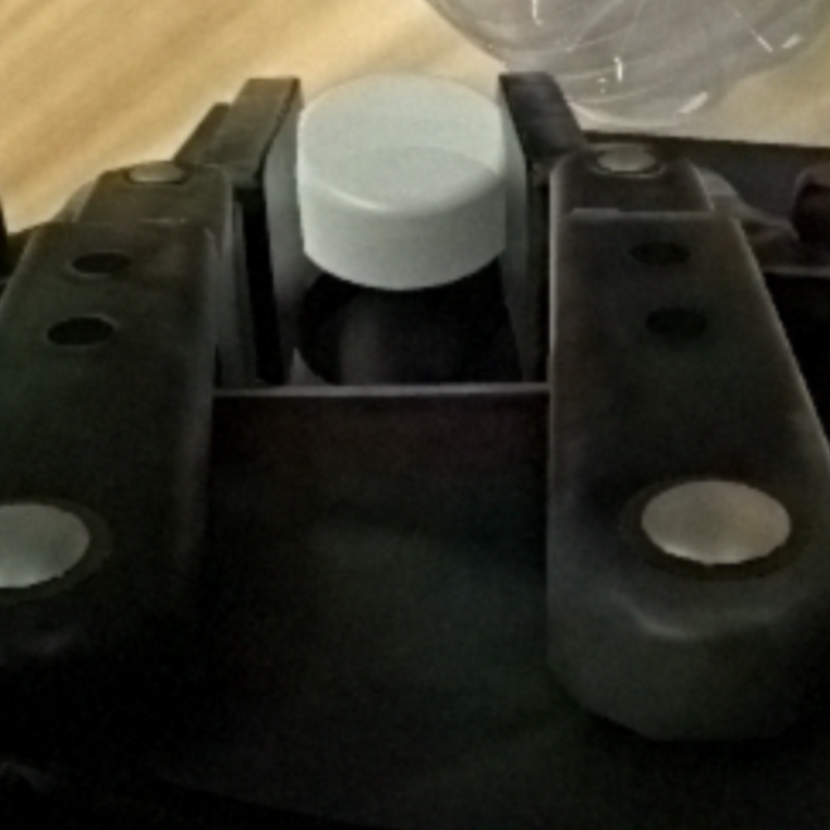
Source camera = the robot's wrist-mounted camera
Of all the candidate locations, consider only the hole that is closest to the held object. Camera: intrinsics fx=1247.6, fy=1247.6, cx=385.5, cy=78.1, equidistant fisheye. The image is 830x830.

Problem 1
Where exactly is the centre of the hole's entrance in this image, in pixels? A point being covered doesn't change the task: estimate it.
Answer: [399, 310]
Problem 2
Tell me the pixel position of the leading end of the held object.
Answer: [404, 212]
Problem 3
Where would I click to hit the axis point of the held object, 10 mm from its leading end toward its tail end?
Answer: [401, 141]
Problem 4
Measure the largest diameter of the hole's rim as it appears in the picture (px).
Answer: 219 px
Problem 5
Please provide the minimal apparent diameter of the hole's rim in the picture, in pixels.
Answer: 151 px
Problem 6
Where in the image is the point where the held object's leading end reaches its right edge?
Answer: [513, 195]
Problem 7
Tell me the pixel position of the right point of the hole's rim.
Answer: [504, 280]
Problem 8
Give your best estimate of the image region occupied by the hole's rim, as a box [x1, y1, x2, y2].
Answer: [294, 236, 508, 392]
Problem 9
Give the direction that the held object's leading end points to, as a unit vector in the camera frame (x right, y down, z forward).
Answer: [0.04, 0.83, 0.55]
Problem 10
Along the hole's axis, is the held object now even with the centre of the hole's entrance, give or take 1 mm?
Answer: no
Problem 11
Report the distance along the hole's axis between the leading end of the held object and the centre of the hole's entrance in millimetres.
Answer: 15 mm
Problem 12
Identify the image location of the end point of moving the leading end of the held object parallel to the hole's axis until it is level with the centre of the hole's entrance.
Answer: [429, 302]
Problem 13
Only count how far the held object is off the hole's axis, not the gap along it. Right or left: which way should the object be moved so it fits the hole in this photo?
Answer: left
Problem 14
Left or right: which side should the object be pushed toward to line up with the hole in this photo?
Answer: left
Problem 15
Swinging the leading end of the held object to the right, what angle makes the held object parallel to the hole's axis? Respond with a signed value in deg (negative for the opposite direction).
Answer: 10
